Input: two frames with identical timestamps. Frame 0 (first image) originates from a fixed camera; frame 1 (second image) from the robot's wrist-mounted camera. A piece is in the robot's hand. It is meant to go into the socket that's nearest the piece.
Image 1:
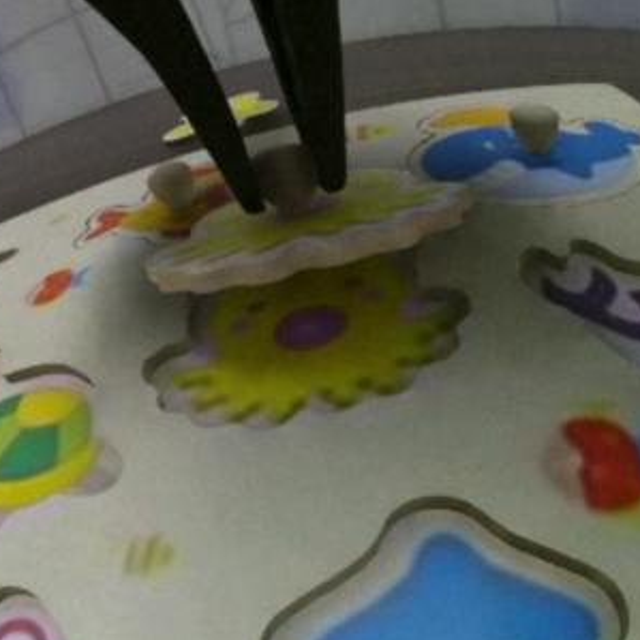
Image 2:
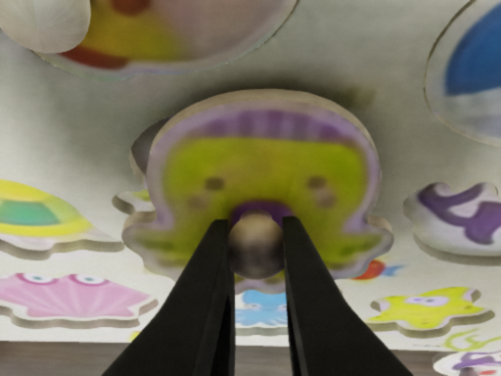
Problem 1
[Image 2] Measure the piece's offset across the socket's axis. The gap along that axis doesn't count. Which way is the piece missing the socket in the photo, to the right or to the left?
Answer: It's missing it to the right.
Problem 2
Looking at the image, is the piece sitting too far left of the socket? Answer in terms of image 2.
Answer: No
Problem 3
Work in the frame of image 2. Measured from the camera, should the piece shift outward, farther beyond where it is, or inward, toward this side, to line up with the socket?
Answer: Outward
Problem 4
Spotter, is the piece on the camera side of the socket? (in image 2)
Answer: Yes
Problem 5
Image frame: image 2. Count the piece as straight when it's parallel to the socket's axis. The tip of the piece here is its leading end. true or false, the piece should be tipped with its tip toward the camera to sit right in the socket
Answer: true
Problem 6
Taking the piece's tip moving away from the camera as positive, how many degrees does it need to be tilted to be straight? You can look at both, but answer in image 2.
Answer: -14°
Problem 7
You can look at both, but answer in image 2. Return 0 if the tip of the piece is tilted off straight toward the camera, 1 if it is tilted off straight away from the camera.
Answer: 1
